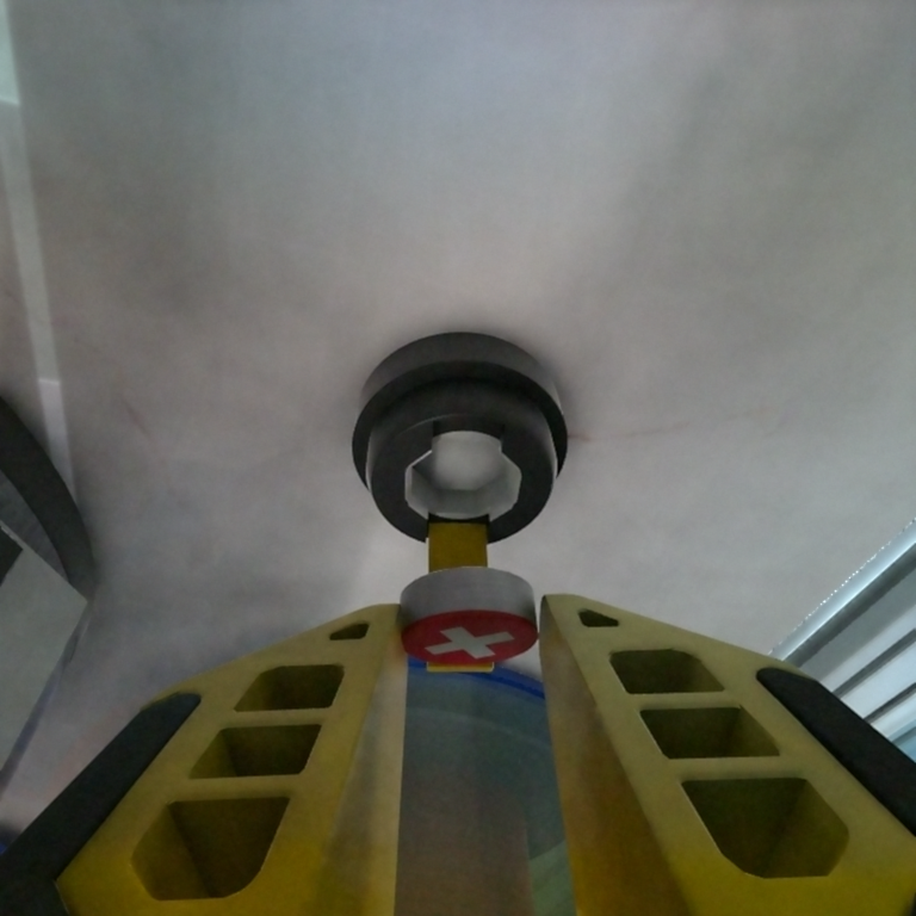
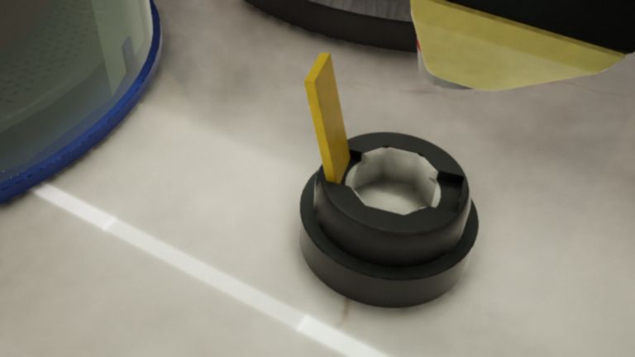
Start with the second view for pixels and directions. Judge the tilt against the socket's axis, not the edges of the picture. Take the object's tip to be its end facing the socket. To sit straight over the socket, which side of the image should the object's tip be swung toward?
Left
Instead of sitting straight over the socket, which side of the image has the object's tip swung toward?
Right
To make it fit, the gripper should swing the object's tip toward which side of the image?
Left
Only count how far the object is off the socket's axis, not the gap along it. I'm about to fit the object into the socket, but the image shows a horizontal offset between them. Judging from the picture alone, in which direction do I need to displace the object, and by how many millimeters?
Left, 9.7 mm.
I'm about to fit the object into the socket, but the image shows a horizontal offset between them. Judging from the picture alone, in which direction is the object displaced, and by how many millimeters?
Right, 9.7 mm.
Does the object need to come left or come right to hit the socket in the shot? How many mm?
Left, 9.7 mm
